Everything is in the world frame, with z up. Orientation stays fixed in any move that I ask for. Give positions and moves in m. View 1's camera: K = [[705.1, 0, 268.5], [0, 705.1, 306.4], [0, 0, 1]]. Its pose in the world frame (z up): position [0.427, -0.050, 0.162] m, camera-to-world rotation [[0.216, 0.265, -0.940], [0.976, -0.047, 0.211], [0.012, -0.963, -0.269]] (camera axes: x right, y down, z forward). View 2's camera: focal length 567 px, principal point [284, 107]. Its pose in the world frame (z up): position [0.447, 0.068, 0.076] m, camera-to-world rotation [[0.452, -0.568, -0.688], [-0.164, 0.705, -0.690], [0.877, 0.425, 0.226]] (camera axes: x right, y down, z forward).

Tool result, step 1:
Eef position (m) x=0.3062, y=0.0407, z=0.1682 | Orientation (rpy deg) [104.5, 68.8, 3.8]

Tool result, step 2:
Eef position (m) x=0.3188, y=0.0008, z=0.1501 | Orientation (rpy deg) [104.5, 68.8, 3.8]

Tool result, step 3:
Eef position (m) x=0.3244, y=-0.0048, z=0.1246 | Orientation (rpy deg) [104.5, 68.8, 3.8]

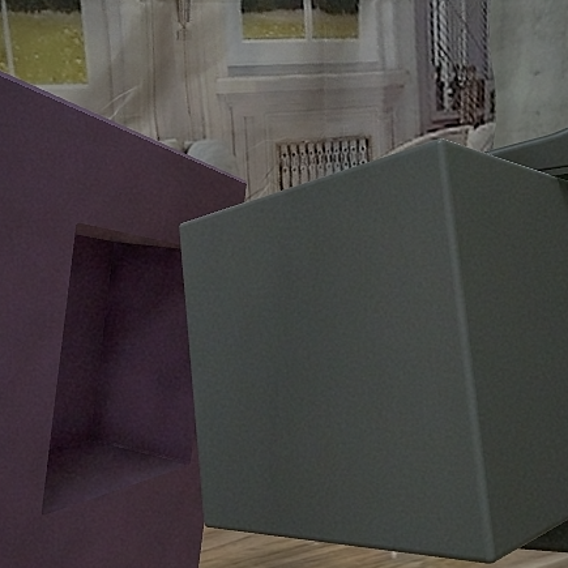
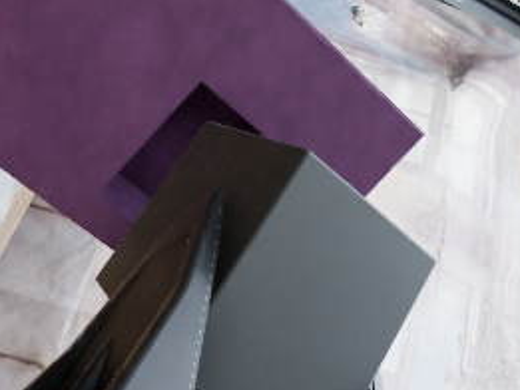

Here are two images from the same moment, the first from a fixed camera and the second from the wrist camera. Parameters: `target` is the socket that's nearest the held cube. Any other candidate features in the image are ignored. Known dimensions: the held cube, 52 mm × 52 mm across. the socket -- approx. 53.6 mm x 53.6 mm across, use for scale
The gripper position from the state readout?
x=0.3244, y=-0.0048, z=0.1246

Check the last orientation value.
[104.5, 68.8, 3.8]

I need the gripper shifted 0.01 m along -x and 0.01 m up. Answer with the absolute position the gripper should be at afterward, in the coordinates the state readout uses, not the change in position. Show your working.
Now at x=0.3244, y=-0.0048, z=0.1246
Move by x=-0.0100, y=0.0000, z=0.0100
x: 0.3244 - 0.0100 = 0.3144
y: -0.0048 + 0.0000 = -0.0048
z: 0.1246 + 0.0100 = 0.1346
Answer: x=0.3144, y=-0.0048, z=0.1346

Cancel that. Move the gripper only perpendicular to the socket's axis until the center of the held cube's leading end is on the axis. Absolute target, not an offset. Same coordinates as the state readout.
x=0.3265, y=-0.0064, z=0.1200

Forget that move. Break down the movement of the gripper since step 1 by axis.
x=0.0182, y=-0.0455, z=-0.0436
